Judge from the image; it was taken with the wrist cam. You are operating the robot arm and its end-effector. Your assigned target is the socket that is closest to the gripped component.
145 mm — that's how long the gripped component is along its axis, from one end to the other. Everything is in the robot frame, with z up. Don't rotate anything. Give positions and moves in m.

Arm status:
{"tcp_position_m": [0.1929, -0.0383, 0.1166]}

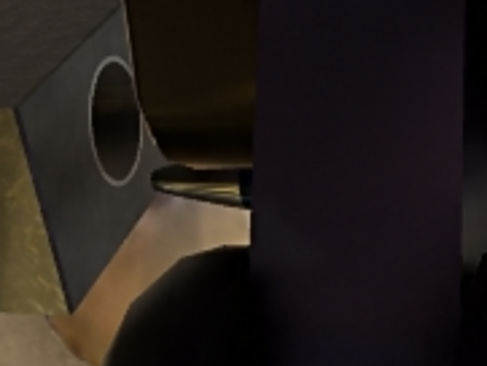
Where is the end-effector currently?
[0.1929, -0.0383, 0.1166]
